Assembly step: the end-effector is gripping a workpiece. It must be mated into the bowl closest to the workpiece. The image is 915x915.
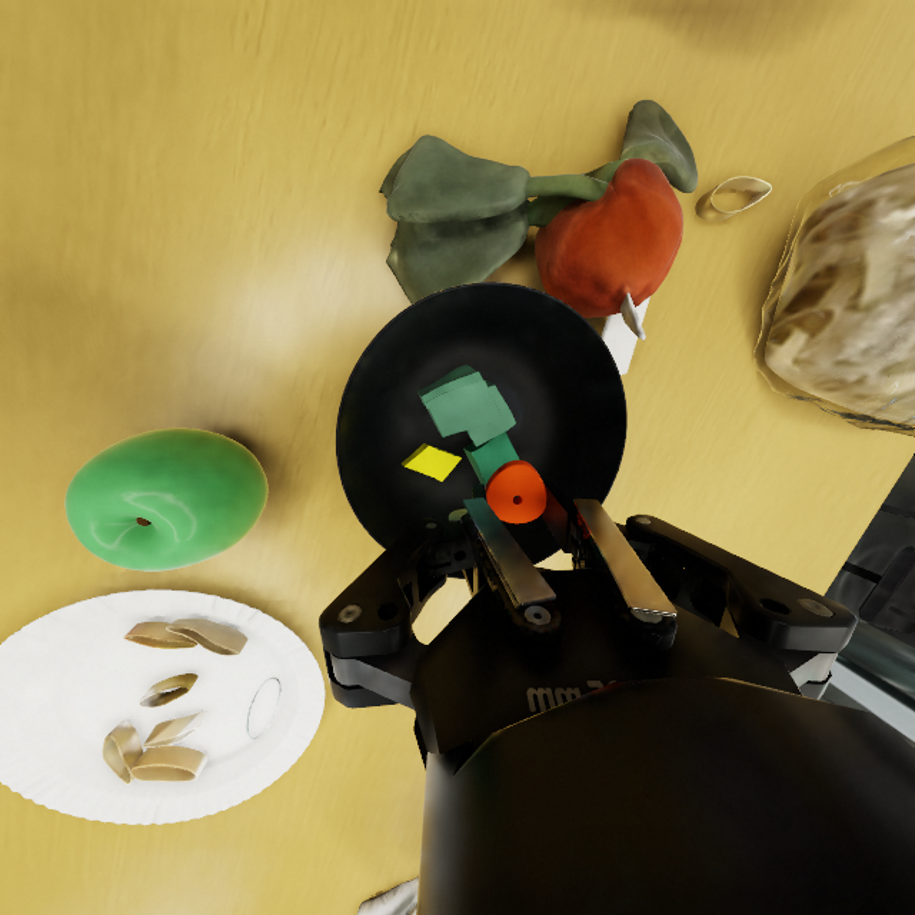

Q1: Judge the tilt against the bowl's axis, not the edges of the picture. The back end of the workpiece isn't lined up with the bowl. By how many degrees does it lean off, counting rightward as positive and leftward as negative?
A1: -10°
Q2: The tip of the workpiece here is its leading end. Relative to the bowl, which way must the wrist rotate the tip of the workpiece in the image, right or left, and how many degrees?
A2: Left, 10 degrees
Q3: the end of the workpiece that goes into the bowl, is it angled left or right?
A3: right
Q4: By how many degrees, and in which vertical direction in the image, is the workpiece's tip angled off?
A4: 7° up
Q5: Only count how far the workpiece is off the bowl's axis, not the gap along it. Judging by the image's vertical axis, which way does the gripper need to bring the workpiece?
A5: Up
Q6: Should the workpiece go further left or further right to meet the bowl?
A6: left
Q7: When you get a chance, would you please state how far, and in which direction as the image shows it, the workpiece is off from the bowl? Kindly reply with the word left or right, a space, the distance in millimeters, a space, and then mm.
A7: right 10.4 mm
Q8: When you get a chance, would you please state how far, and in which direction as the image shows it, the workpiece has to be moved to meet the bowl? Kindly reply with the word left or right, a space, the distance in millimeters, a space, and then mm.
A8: left 10.4 mm
